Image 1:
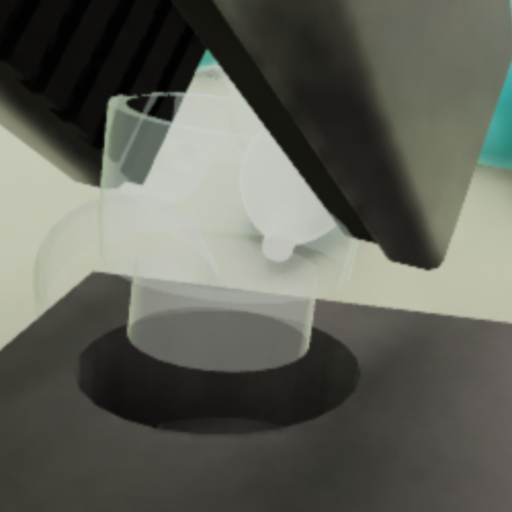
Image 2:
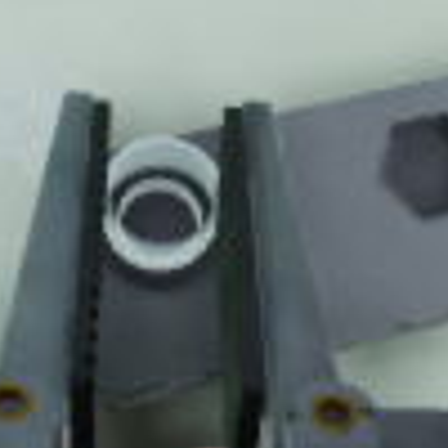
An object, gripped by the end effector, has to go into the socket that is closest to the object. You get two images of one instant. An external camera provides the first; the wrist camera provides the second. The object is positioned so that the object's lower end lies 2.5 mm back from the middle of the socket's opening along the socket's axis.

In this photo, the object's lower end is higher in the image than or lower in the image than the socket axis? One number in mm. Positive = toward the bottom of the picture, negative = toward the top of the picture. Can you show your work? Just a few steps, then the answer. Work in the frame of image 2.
Lower end at [158, 228], socket at [159, 230]
Gap along the axis ≈ 2.5 mm
Pushed straight in, it lands at [158, 231]
Its miss has a component of 1.1 px toward the bottom of the picture
Scale that way ≈ 5.46 px/mm
Offset = 1.1 / 5.46 = 0.2 mm
=> 0.2

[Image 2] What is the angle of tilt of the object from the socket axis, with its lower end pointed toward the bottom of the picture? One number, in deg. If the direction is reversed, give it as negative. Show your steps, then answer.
Lower end at [158, 228]
10 mm back along its center line: [160, 209]
If it were straight, that would be at [159, 214]
The difference has a component of 4.8 px toward the top of the picture
At about 5.75 px/mm, that's 4.8 / 5.75 = 0.8 mm
Its upper end leans asin(0.8 / 10) = 5° that way, so its lower end points toward the bottom of the picture
=> 5

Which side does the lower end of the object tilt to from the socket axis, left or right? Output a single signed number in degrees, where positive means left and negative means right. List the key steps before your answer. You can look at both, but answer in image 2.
Lower end at [158, 228]
10 mm back along its center line: [160, 209]
If it were straight, that would be at [159, 214]
The difference has a component of 1.0 px right
At about 5.92 px/mm, that's 1.0 / 5.92 = 0.2 mm
Its upper end leans asin(0.2 / 10) = 1° that way, so its lower end points left
=> 1
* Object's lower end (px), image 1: [219, 337]
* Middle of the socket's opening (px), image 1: [222, 364]
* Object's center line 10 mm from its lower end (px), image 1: [233, 216]
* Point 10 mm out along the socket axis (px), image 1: [228, 248]
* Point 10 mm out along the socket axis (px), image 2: [160, 216]
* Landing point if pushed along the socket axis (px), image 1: [218, 365]
